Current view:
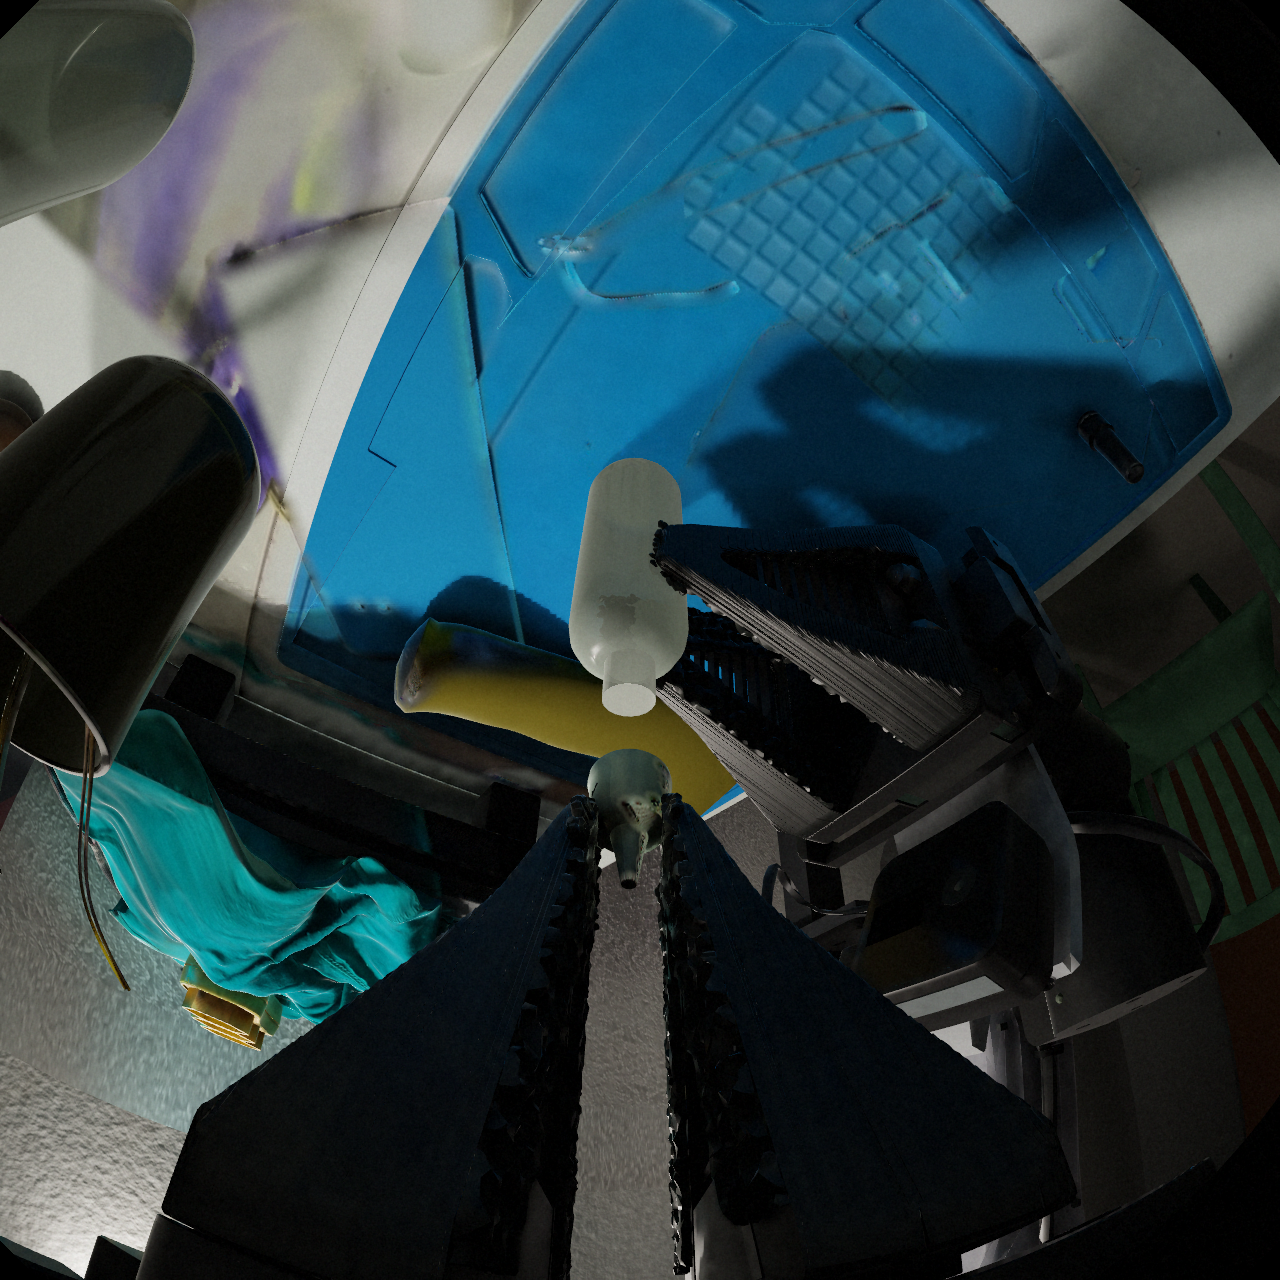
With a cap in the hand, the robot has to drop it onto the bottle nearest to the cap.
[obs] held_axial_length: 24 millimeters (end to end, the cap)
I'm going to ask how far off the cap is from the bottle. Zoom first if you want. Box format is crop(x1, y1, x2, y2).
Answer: crop(420, 680, 810, 1070)
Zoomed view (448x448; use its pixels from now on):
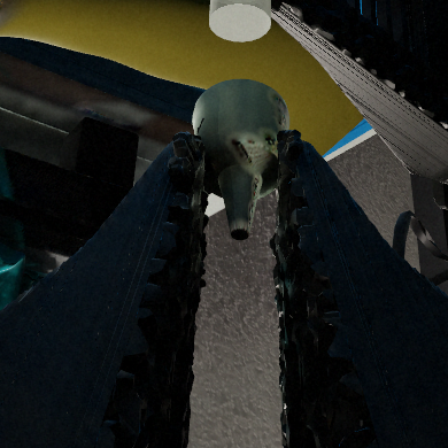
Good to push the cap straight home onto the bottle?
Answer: Not yet. Swing the cap's tail end 19.9° away from the viewer, pivoting on its leading end. Move the cap 0.7 mm to the left and 2.5 mm away from the viewer. Then guide it straight on.
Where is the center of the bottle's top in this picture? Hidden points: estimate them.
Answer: (239, 23)
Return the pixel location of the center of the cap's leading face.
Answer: (241, 116)
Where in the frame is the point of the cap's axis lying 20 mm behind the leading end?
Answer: (239, 212)
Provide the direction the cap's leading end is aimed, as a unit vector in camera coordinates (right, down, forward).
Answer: [0.00, -0.45, 0.89]
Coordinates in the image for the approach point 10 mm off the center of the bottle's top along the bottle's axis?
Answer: (238, 71)
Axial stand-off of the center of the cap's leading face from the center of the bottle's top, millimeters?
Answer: 20.1 mm
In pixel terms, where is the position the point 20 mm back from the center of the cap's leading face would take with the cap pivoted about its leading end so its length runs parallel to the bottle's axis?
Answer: (237, 238)
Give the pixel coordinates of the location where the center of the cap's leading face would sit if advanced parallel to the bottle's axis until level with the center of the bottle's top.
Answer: (244, 14)
